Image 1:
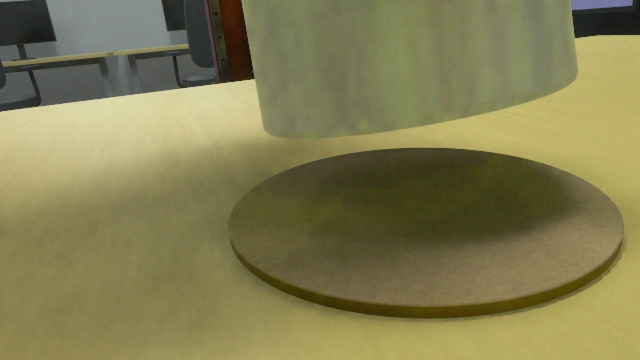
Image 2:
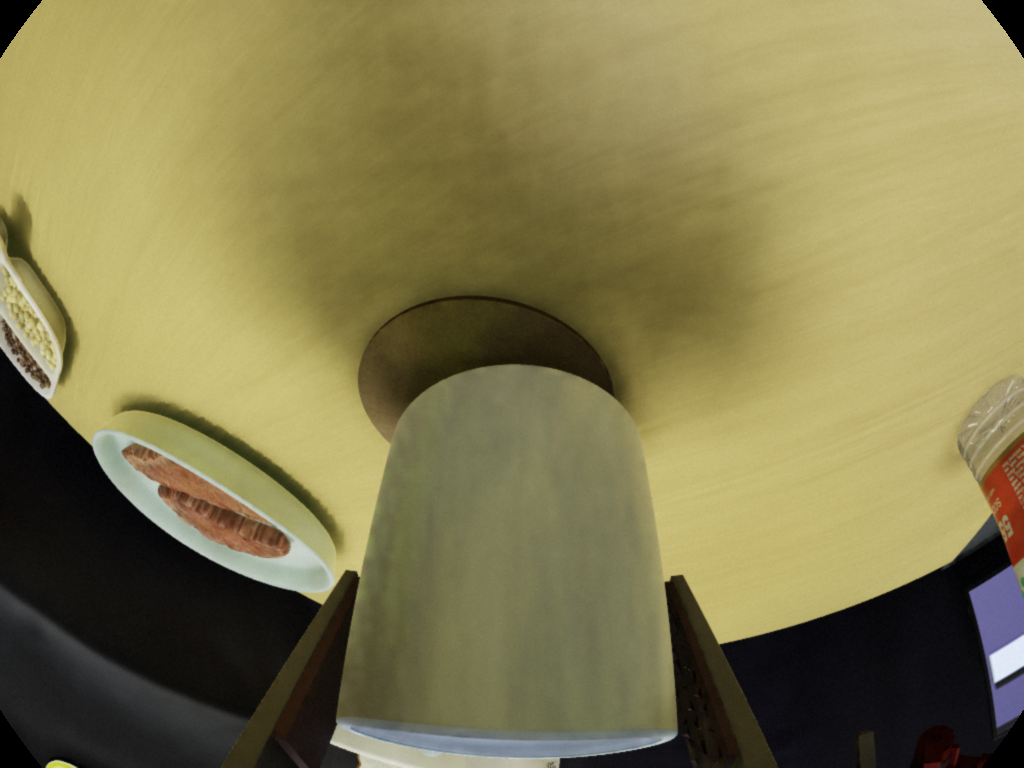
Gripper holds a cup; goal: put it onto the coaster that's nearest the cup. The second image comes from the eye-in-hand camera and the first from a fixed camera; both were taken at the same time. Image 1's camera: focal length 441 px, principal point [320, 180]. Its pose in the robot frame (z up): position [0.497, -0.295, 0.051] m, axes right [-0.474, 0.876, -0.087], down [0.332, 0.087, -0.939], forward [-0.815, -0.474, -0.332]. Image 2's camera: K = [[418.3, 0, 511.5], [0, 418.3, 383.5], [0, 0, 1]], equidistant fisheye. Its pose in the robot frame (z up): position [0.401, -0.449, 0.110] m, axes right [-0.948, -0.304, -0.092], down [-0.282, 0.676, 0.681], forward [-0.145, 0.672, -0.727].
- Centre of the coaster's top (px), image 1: [408, 196]
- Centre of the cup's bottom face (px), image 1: [408, 103]
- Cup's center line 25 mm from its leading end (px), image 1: [396, 14]
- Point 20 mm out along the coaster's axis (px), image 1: [406, 126]
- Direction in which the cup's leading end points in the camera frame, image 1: [0.19, 0.95, 0.25]
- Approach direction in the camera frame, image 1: [0.09, 0.94, 0.33]
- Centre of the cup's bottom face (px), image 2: [516, 466]
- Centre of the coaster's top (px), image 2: [482, 412]
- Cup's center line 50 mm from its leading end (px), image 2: [511, 600]
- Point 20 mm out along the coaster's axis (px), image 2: [474, 454]
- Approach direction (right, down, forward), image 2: [0.09, -0.68, 0.73]
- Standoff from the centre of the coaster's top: 23.3 mm
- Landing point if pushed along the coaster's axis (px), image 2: [521, 416]
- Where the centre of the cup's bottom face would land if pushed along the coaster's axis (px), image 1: [410, 178]

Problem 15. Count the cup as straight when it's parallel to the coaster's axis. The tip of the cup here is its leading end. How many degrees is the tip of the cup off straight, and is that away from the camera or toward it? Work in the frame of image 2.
7.3°, away from the camera

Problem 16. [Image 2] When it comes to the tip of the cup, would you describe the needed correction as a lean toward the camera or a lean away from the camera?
Toward

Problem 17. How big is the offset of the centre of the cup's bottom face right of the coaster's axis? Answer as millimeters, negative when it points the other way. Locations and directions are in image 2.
15.0

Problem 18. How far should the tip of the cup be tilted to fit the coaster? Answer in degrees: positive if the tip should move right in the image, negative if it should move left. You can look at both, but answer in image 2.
+2.5°

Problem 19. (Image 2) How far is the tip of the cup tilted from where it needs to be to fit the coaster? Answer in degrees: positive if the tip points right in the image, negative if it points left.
-2.5°

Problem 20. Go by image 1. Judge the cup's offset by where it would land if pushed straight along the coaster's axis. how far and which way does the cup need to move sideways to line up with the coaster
0.7 mm left
